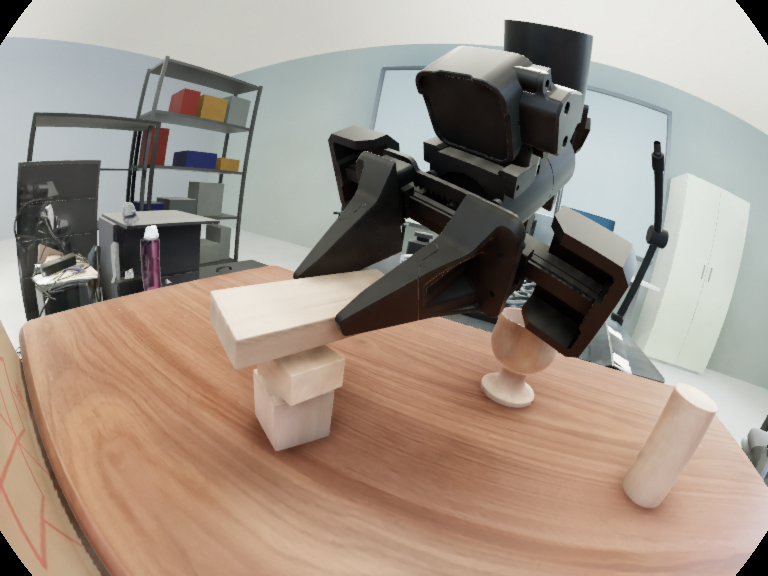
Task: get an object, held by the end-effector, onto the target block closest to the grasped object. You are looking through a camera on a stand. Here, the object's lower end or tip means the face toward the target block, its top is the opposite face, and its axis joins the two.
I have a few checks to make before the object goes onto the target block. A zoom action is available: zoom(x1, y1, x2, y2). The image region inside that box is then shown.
zoom(160, 240, 450, 530)
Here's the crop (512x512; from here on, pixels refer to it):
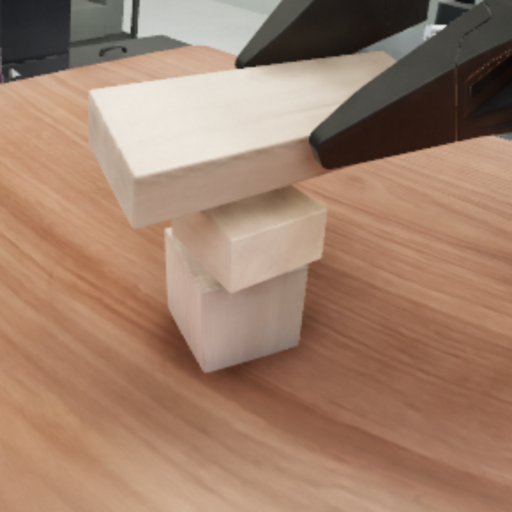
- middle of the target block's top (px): (247, 195)
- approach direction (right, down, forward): [-0.17, 0.95, 0.27]
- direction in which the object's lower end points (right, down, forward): [-0.31, 0.84, 0.45]
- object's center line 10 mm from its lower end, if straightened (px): (282, 106)
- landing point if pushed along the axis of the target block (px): (273, 183)

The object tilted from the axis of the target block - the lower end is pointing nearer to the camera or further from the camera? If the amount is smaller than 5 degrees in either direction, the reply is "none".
further

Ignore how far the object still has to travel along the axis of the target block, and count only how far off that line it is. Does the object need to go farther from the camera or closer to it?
Closer to the camera, by 7.4 mm.

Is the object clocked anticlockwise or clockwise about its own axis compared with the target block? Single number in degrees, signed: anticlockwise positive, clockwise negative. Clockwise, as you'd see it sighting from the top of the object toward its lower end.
-1

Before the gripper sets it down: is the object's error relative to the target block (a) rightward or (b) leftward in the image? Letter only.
a
